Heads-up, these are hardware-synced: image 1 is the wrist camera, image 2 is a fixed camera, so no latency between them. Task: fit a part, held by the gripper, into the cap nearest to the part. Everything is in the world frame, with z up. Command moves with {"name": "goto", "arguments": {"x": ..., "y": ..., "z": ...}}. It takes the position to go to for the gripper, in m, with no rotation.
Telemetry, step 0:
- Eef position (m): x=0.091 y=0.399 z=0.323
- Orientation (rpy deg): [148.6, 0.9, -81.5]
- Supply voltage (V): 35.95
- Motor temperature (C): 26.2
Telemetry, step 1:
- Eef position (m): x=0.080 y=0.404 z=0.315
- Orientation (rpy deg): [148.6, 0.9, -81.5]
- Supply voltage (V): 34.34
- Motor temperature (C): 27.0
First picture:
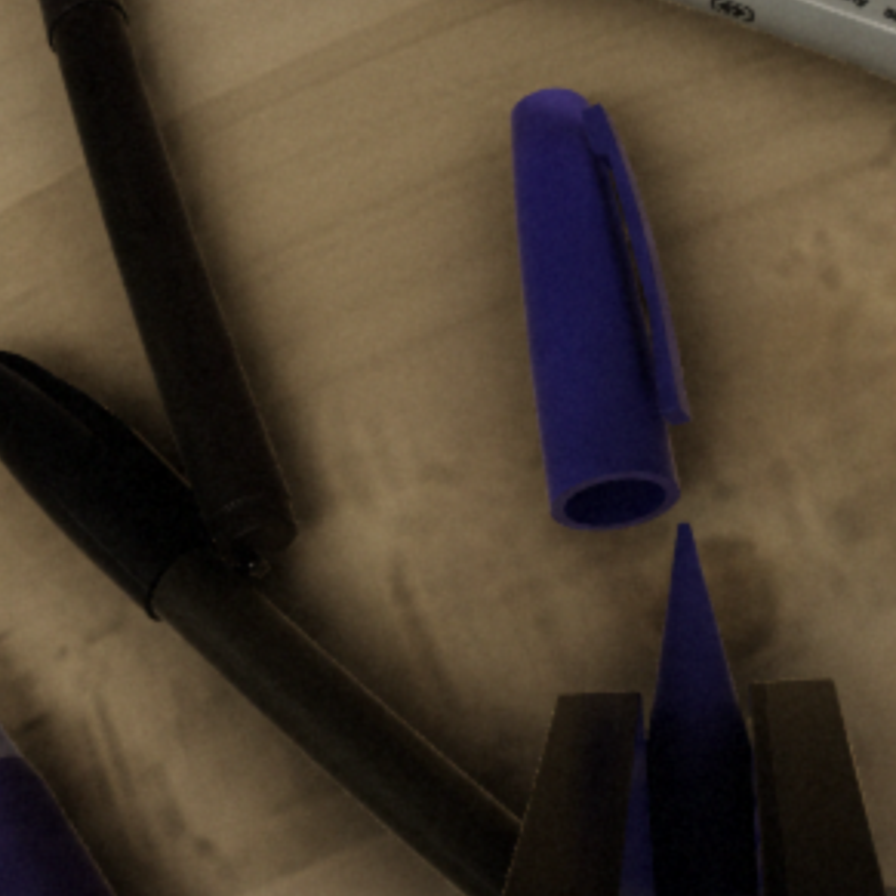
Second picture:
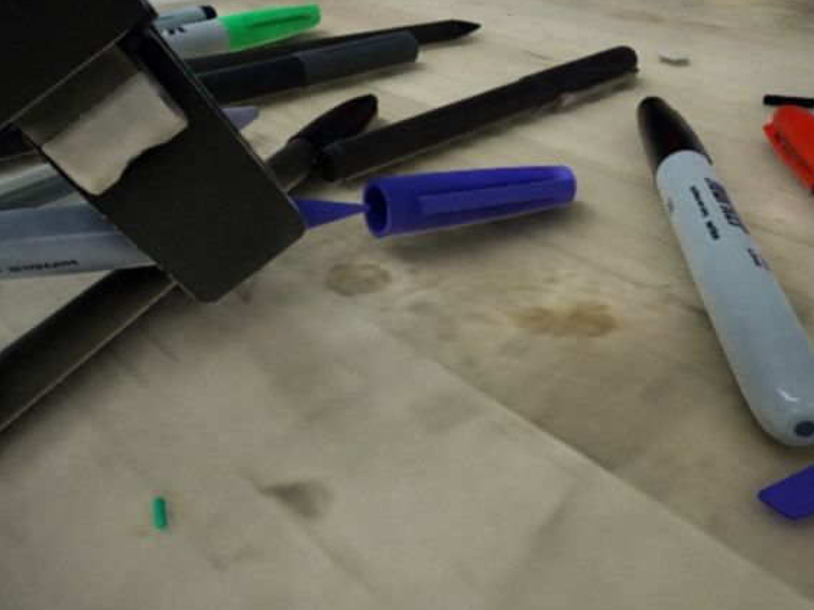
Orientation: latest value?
[148.6, 0.9, -81.5]
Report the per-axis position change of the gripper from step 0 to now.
x=-0.011 y=0.005 z=-0.008
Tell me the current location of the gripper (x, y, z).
x=0.080 y=0.404 z=0.315
